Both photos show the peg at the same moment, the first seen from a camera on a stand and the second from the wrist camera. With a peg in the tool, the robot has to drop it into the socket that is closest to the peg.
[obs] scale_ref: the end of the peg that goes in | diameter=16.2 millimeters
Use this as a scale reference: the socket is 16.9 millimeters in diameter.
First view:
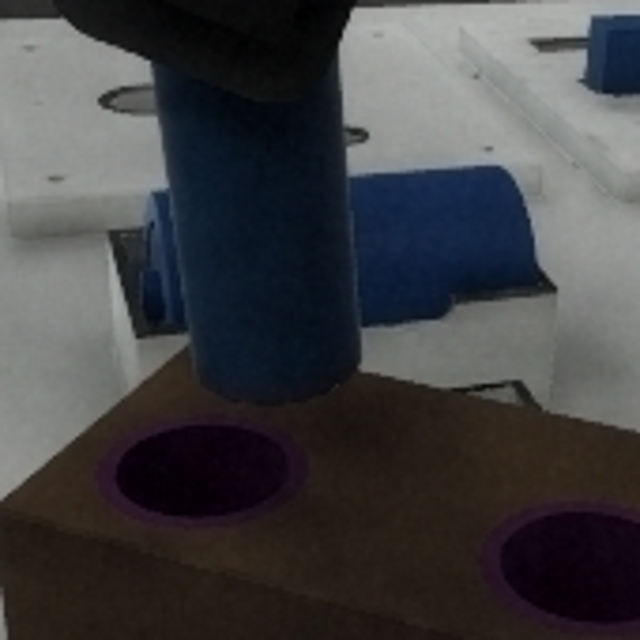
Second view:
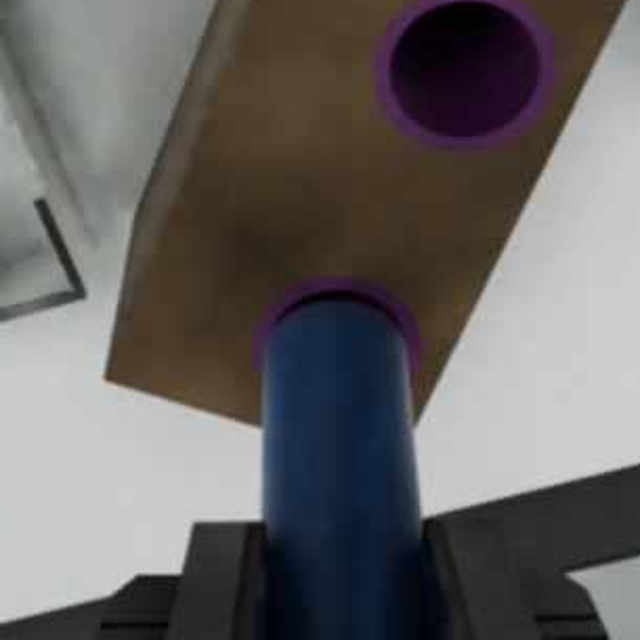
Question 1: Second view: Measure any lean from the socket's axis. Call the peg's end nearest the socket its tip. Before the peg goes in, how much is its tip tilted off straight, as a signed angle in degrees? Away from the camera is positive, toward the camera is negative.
-4°
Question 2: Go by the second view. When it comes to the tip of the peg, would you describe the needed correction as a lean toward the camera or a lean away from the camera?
Away
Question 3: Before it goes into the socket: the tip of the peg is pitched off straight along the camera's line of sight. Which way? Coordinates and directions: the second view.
Toward the lens
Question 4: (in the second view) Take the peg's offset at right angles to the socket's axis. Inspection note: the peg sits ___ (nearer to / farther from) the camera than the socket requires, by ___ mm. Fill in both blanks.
Nearer to, 8 mm
